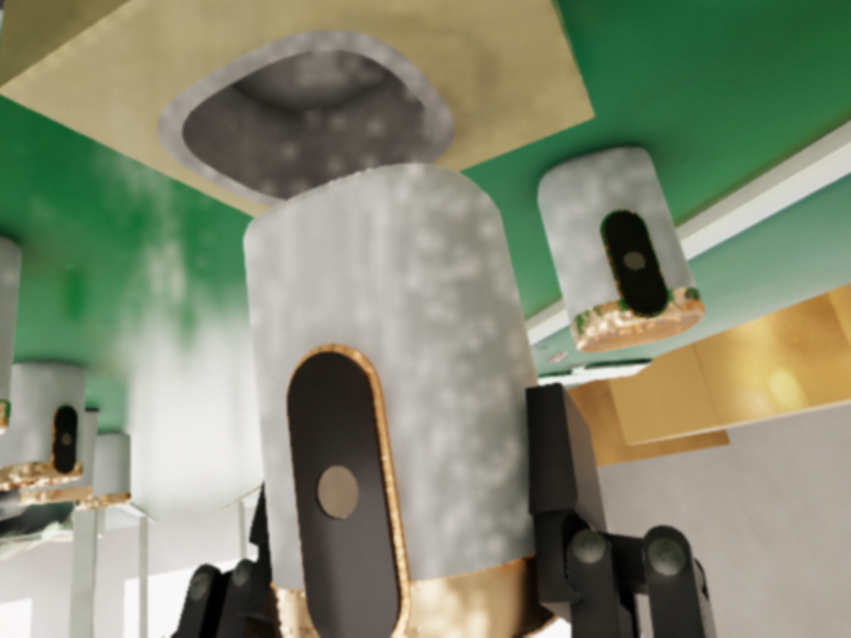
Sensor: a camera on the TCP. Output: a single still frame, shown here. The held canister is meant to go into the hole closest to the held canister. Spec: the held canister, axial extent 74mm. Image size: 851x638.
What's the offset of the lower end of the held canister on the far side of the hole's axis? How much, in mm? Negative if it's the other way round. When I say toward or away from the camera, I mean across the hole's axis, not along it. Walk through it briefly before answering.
Leading end at (376, 222), hole at (315, 139)
Gap along the axis ≈ 22.1 mm
Pushed straight in, it lands at (363, 135)
Its miss has a component of 1.2 px away from the camera
Scale that way ≈ 2.6 px/mm
Offset = 1.2 / 2.6 = 0.5 mm
So: 0.5
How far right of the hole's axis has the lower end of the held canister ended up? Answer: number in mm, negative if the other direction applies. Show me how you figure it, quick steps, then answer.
Leading end at (376, 222), hole at (315, 139)
Gap along the axis ≈ 22.1 mm
Pushed straight in, it lands at (363, 135)
Its miss has a component of 47.2 px right
Scale that way ≈ 4.48 px/mm
Offset = 47.2 / 4.48 = 10.5 mm
So: 10.5
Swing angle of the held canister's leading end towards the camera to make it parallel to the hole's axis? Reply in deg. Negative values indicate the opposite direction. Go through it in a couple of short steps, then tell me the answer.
If it were straight, the held canister would be seen about 64° from end-on
It's seen about 68° from end-on
Its tail end leans 68 - 64 = 4° away from the camera, so its leading end points towards the camera
So: -4
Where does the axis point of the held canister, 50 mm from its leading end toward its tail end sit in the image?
(415, 467)
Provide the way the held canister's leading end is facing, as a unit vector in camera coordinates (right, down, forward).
[-0.16, -0.94, 0.29]
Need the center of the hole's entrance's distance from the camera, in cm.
13.6 cm
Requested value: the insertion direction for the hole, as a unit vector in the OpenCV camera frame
[-0.16, -0.92, 0.35]
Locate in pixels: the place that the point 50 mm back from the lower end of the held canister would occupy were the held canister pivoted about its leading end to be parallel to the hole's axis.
(414, 467)
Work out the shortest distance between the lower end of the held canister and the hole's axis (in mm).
10.6 mm
